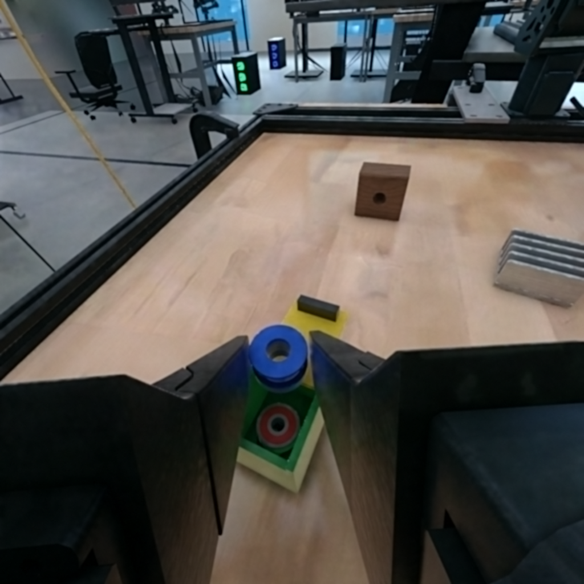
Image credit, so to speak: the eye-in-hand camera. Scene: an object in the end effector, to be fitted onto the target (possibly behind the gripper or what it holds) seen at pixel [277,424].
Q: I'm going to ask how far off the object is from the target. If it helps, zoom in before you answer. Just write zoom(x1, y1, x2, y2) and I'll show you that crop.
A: zoom(200, 320, 350, 470)
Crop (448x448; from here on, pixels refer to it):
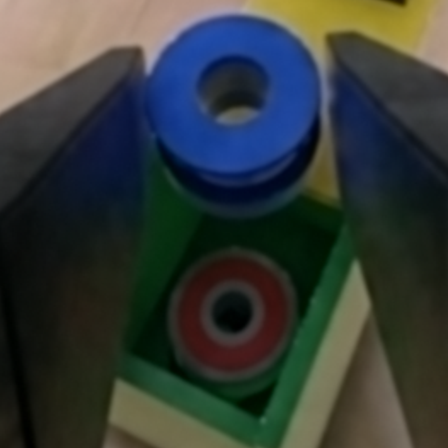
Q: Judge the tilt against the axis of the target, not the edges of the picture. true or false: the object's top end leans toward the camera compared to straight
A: true
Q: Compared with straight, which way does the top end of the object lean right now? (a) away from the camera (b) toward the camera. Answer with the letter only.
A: b
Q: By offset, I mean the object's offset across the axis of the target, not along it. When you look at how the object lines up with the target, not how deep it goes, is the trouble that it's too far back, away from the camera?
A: Yes
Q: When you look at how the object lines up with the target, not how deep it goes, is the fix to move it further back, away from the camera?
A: No
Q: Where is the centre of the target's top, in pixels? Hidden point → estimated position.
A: [232, 311]
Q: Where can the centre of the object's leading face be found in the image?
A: [241, 139]
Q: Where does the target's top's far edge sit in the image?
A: [220, 248]
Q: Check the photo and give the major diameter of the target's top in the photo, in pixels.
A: 138 px
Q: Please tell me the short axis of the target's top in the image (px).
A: 130 px
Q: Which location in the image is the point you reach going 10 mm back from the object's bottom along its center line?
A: [235, 103]
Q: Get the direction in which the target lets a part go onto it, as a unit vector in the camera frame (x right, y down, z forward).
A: [0.05, 0.70, 0.71]
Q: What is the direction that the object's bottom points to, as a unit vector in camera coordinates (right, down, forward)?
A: [0.04, 0.62, 0.79]
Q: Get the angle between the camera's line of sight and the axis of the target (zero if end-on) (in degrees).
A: 20.5°
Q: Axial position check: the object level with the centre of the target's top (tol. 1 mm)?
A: no
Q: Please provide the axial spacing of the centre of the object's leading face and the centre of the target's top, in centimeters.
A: 3.1 cm
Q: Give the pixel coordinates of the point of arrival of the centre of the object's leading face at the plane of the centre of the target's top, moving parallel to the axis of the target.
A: [258, 245]
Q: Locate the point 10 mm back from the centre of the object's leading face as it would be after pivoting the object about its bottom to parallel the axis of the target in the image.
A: [234, 95]
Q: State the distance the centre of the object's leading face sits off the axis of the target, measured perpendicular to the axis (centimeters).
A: 1.0 cm
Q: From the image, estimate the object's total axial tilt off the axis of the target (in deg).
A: 6.6°
